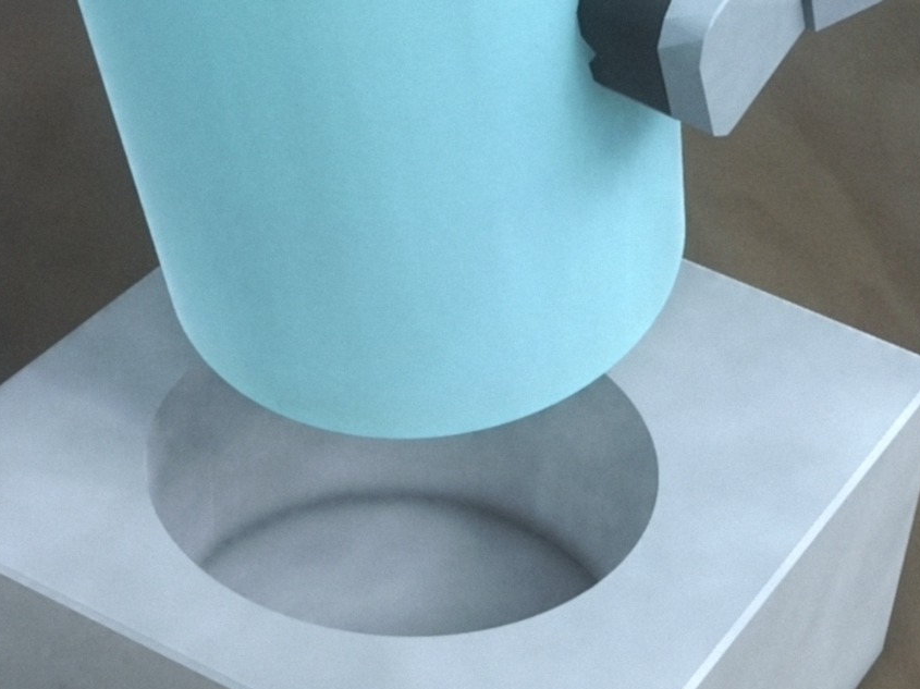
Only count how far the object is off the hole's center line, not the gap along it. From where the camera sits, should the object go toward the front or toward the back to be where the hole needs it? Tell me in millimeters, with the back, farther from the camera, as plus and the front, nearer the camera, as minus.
-13.0 mm

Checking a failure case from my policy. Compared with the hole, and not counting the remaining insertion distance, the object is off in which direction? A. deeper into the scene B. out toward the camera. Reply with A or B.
A

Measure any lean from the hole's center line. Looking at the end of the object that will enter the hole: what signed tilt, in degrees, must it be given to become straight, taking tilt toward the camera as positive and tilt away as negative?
12°

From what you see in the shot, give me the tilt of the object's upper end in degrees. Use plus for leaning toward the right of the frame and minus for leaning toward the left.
-9°

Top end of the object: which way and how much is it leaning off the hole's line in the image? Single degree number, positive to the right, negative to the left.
-9°

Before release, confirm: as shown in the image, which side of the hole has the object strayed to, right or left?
Right

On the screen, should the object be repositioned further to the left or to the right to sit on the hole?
It should be repositioned further to the left.
